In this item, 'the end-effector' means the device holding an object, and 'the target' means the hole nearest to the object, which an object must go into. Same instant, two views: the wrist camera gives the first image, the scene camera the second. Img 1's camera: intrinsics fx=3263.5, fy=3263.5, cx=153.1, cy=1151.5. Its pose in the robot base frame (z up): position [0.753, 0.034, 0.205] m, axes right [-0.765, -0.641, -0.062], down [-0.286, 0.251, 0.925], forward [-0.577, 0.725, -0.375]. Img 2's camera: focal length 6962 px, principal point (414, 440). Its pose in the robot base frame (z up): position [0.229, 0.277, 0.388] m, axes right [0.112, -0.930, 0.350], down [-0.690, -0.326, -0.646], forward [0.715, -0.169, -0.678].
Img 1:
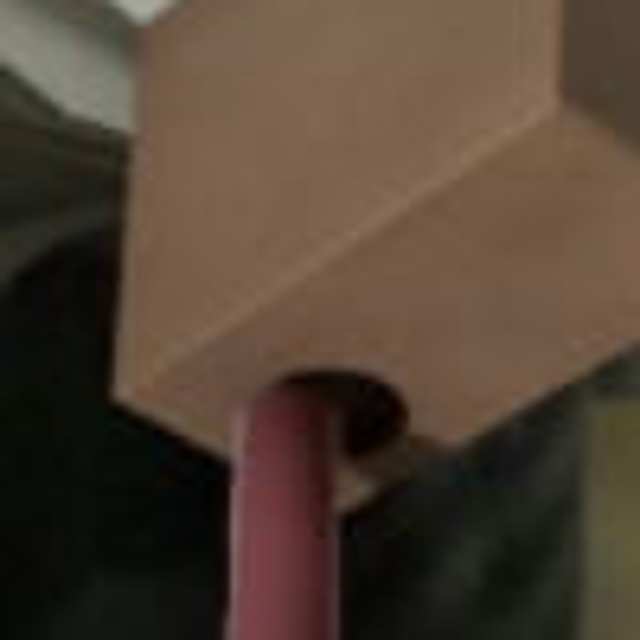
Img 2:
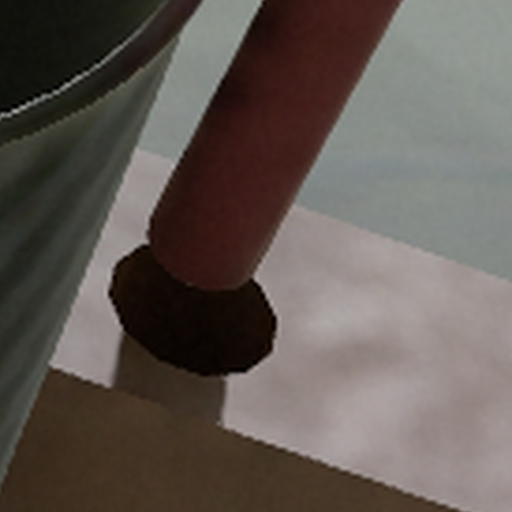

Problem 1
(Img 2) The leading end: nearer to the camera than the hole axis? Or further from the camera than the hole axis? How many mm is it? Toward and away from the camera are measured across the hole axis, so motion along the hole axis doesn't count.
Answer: 4.0 mm further
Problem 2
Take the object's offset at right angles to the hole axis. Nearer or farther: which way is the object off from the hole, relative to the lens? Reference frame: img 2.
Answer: Farther
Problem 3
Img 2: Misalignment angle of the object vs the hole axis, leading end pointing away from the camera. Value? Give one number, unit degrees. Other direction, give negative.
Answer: 0
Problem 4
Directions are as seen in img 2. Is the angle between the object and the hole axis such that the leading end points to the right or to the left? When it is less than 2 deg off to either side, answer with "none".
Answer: none
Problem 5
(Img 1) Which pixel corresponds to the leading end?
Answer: (288, 409)
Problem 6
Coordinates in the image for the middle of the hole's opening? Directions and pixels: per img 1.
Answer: (332, 414)
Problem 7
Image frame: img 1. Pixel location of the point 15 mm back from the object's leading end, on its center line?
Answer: (284, 561)
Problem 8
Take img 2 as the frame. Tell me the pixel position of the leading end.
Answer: (197, 254)
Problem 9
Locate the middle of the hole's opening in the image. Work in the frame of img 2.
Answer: (193, 308)
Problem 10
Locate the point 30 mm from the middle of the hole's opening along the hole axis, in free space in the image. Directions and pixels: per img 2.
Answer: (332, 26)
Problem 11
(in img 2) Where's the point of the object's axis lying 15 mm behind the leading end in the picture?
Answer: (269, 119)
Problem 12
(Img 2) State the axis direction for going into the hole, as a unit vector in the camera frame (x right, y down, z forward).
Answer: [-0.35, 0.65, 0.68]
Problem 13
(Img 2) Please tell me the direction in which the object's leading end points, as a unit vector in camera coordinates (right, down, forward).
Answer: [-0.37, 0.63, 0.68]
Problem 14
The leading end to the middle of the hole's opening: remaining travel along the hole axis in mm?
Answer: 1.2 mm
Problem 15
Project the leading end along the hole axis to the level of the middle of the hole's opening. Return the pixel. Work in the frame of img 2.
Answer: (191, 266)
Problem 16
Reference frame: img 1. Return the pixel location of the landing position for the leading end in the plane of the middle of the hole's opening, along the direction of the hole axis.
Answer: (289, 397)
